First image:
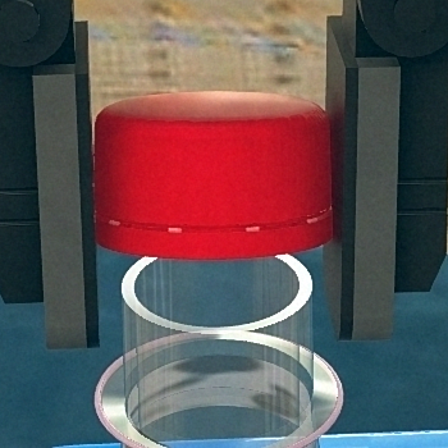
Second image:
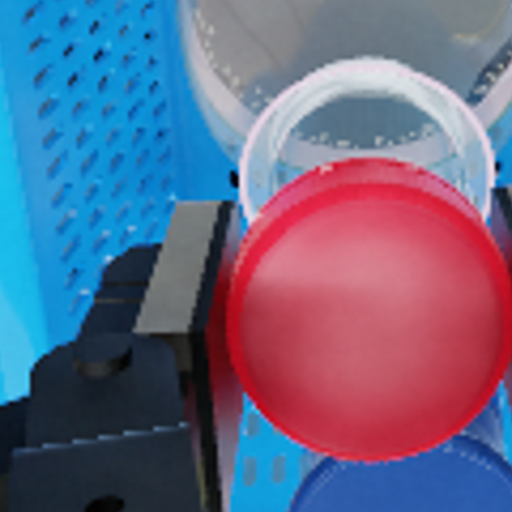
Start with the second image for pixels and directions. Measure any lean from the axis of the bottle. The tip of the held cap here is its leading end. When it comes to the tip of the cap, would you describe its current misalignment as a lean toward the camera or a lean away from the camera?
Away
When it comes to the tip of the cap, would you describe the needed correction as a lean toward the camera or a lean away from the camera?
Toward
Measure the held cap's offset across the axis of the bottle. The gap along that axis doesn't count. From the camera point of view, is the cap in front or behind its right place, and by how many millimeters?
Behind, 1.2 mm
